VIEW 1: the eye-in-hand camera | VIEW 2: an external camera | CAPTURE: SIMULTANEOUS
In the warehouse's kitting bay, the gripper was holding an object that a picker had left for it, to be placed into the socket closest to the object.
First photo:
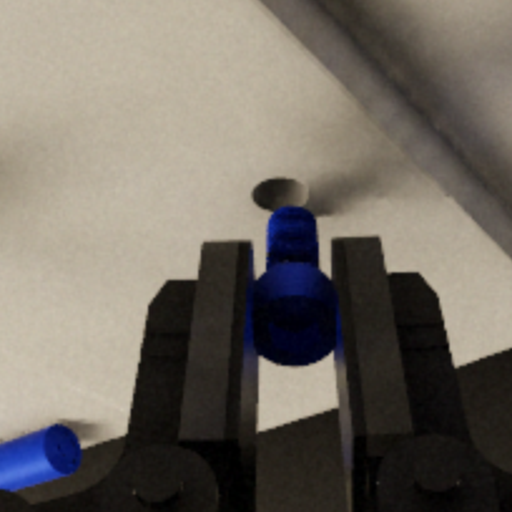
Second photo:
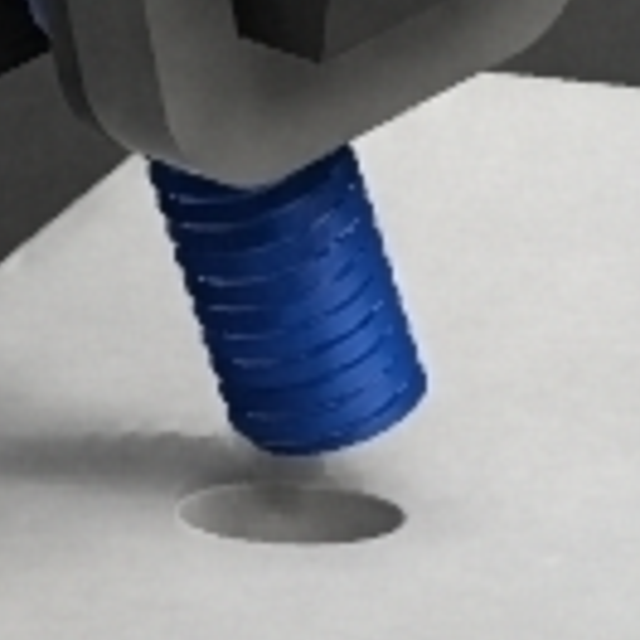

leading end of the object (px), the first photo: (292,225)
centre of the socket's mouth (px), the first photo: (280,195)
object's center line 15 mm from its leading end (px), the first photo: (293,277)
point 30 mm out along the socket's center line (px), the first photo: (283,361)
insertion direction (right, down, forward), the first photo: [-0.07, -0.79, 0.61]
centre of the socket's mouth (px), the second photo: (291,510)
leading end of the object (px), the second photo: (329,403)
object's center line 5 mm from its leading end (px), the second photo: (295,300)
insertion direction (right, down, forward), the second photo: [-0.06, 0.96, 0.28]
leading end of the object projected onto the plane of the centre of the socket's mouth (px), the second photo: (325,487)
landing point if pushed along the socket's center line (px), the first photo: (291,207)
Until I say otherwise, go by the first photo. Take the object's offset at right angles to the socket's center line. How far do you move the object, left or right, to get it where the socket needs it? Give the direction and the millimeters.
1.9 mm left
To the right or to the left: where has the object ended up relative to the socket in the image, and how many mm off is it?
To the right, 1.9 mm
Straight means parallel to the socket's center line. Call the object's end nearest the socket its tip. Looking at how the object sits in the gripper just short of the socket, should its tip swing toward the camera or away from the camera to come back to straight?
Its tip should swing 23° toward the camera.
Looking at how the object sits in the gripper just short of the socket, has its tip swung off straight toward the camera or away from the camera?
Its tip has swung 23° away from the camera.
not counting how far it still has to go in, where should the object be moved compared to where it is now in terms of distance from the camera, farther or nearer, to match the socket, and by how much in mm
nearer, 3.3 mm
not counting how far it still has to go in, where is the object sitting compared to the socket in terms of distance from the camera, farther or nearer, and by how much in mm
farther, 3.3 mm
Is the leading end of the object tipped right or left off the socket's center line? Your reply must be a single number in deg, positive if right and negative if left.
0
